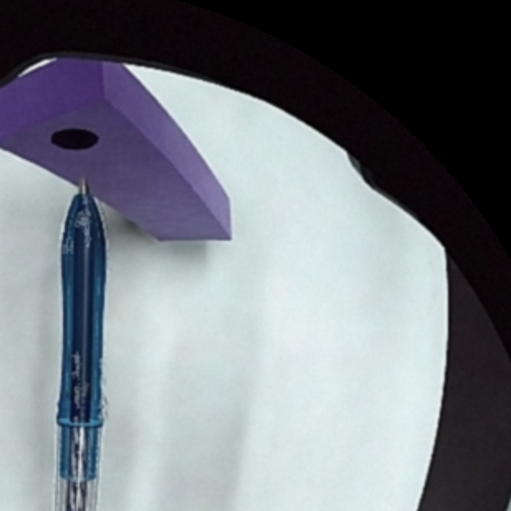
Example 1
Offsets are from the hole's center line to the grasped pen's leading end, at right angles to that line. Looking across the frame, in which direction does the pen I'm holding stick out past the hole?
To the right.

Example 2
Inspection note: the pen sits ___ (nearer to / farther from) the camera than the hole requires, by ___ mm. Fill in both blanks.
Nearer to, 4.5 mm

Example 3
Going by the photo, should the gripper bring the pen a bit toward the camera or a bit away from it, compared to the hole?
A bit away from the camera, 4.5 mm.

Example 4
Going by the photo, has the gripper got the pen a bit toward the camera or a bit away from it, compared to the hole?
A bit toward the camera, 4.5 mm.
